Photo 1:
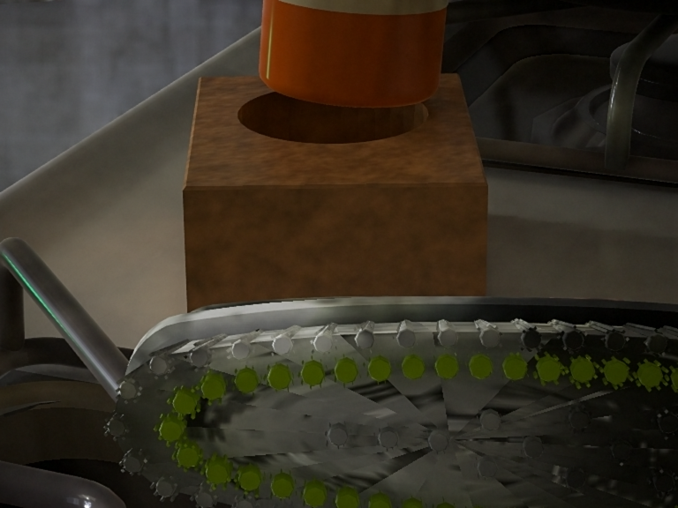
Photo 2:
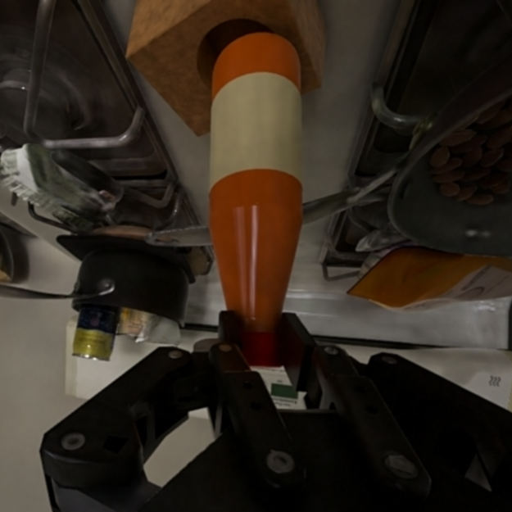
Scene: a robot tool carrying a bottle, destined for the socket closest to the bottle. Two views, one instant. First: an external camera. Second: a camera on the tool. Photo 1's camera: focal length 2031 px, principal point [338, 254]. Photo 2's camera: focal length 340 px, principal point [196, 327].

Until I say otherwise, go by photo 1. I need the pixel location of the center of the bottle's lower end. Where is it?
[348, 89]
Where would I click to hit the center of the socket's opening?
[332, 113]
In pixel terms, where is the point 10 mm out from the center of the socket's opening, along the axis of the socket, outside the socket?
[332, 76]
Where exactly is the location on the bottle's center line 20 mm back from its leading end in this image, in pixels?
[353, 14]
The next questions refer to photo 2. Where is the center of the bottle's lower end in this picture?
[255, 70]
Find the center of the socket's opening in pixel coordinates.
[239, 65]
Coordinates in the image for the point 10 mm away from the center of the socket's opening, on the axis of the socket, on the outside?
[237, 80]
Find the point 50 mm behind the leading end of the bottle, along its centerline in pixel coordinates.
[255, 152]
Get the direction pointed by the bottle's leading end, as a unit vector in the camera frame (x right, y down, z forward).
[0.03, -0.99, 0.14]
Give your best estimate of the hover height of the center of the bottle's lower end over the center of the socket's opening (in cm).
0.40 cm
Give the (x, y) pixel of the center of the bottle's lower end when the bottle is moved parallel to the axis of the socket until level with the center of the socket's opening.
[256, 64]
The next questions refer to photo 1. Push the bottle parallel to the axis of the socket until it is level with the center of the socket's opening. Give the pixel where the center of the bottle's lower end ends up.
[348, 103]
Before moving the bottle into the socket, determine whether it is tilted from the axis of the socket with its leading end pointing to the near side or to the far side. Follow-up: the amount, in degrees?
near side, 4 degrees
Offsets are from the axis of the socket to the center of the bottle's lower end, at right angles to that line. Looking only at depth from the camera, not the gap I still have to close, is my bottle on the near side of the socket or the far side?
It's on the far side.
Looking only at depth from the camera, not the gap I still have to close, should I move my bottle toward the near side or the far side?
Toward the near side.
